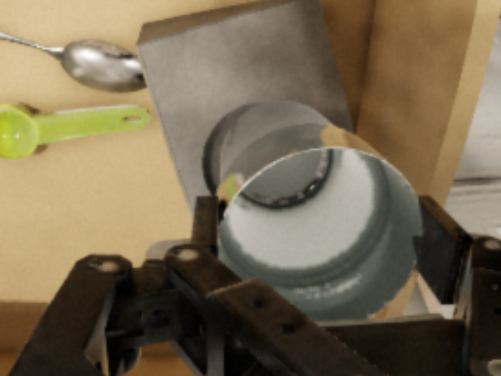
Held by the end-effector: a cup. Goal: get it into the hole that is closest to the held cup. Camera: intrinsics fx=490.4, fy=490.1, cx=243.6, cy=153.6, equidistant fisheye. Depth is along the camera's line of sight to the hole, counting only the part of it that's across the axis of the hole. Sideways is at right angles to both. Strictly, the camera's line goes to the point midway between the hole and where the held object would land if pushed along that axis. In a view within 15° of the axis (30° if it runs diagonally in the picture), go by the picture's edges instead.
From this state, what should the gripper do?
Swing the cup's rear end 12.2° toward the top of the picture and 4.6° to the far side, pivoting on its leading end. Shift the cup 7 mm toward the bottom of the picture and 4 mm to the near side. Then push it straight in.

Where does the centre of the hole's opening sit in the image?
(261, 161)

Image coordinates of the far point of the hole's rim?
(308, 186)

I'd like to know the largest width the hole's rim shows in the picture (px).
118 px

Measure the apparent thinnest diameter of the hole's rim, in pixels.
111 px

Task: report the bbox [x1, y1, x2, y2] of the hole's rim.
[202, 102, 316, 218]

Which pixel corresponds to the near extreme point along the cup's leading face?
(233, 130)

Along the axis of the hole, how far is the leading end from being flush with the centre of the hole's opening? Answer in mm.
Unclear from this far: probably 0 to 19 mm. A closer look would help.

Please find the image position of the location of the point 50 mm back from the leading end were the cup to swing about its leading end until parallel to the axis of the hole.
(318, 175)

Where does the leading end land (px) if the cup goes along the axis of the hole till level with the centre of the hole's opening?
(274, 153)

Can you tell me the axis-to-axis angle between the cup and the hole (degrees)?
13.0°
